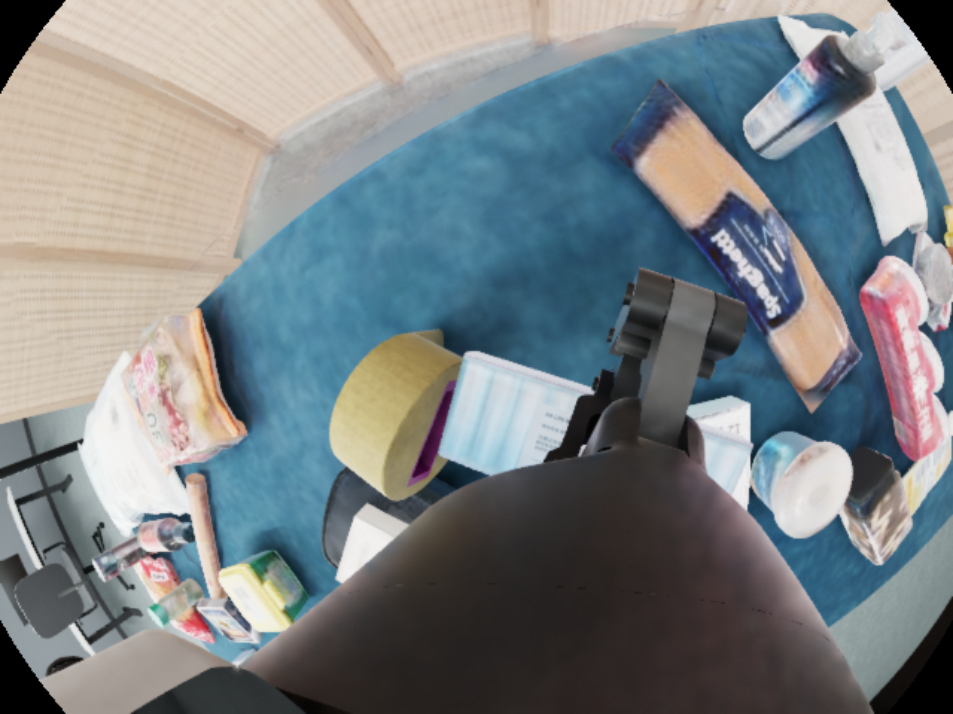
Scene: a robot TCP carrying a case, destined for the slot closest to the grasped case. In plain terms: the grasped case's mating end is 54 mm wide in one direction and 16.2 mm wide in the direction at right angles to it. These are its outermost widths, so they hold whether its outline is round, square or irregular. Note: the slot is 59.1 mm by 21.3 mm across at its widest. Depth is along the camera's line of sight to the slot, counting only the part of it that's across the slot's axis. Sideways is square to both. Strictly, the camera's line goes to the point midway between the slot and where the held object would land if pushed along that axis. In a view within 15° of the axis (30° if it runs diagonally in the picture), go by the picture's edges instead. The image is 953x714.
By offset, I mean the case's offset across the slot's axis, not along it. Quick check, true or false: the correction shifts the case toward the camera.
False
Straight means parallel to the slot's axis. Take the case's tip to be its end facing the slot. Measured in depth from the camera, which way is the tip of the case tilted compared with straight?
Toward the camera
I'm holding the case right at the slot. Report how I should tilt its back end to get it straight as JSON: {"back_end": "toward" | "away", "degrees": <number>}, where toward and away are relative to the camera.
{"back_end": "toward", "degrees": 3}
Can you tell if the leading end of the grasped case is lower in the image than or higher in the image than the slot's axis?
Higher
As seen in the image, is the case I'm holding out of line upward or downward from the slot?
upward
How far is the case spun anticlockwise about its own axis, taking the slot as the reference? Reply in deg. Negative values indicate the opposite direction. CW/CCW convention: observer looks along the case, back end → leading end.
1
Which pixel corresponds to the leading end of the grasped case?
(454, 402)
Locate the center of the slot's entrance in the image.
(436, 434)
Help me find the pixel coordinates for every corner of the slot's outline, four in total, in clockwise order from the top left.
(446, 391), (463, 388), (429, 470), (410, 479)
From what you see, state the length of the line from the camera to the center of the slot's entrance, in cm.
22.3 cm
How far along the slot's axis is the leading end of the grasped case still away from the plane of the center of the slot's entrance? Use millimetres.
12.6 mm
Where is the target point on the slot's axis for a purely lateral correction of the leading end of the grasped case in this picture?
(454, 444)
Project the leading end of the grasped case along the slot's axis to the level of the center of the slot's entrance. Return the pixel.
(434, 391)
